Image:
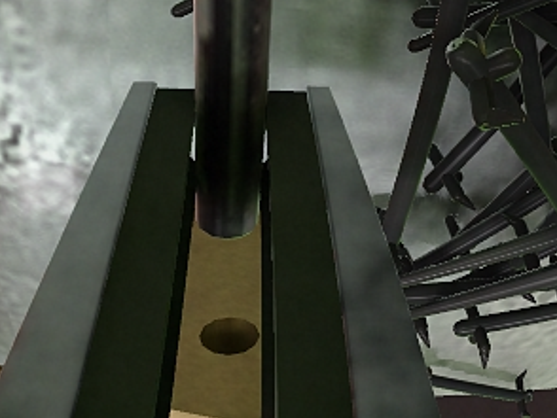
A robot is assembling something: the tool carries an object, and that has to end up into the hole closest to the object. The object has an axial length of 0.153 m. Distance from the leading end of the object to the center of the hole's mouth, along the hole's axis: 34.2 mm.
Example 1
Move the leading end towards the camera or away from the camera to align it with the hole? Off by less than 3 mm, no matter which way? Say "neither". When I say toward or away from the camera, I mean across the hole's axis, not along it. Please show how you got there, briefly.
Leading end at (226, 226), hole at (229, 335)
Gap along the axis ≈ 34.2 mm
Pushed straight in, it lands at (231, 323)
Its miss has a component of 11.9 px away from the camera
Scale that way ≈ 3.26 px/mm
Offset = 11.9 / 3.26 = 3.7 mm
=> Towards
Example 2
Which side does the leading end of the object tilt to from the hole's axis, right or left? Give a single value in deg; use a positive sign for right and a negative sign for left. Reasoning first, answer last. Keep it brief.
Leading end at (226, 226)
30 mm back along its center line: (231, 102)
If it were straight, that would be at (219, 102)
The difference has a component of 11.9 px right
At about 5.72 px/mm, that's 11.9 / 5.72 = 2.1 mm
Its tail end leans asin(2.1 / 30) = 4° that way, so its leading end points left
=> -4
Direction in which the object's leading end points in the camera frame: [0.03, 0.81, 0.58]
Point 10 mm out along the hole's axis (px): (228, 311)
